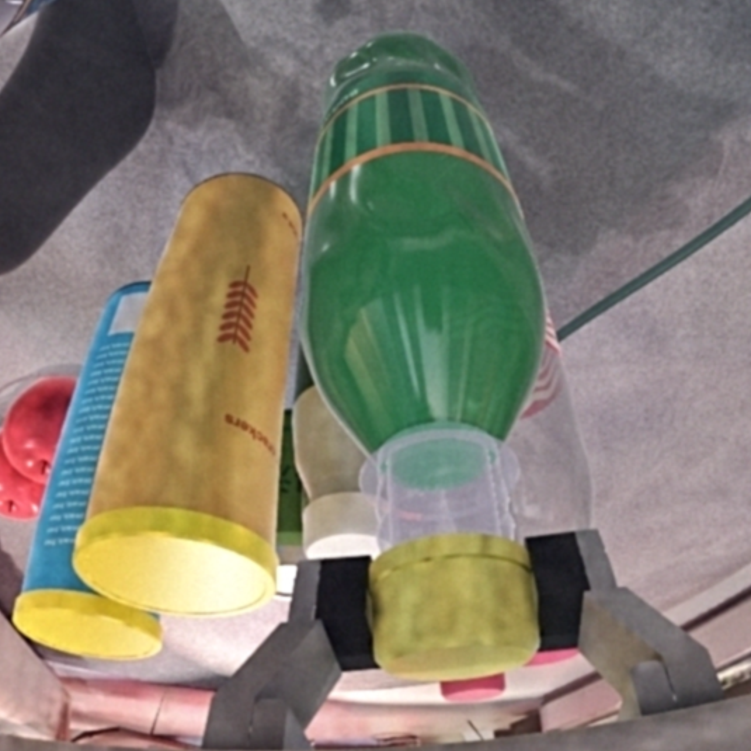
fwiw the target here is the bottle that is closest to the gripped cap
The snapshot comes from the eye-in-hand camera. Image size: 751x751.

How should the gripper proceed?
It's lined up and straight, so slide it straight on.

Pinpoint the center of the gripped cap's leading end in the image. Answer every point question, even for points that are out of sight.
[449, 567]

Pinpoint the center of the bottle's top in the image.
[447, 557]

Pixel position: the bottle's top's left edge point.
[381, 564]

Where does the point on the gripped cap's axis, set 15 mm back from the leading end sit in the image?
[456, 642]

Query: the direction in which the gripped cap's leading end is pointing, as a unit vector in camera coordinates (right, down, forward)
[-0.07, -0.85, 0.52]

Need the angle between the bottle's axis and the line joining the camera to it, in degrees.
65.7°

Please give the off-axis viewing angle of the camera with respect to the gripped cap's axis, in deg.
68.0°

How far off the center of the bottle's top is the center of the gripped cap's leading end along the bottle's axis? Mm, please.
1.5 mm

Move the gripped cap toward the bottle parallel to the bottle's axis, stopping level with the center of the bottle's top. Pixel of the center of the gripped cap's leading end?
[449, 560]

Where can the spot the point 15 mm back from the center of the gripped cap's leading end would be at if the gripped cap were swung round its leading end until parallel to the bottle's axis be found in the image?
[456, 641]
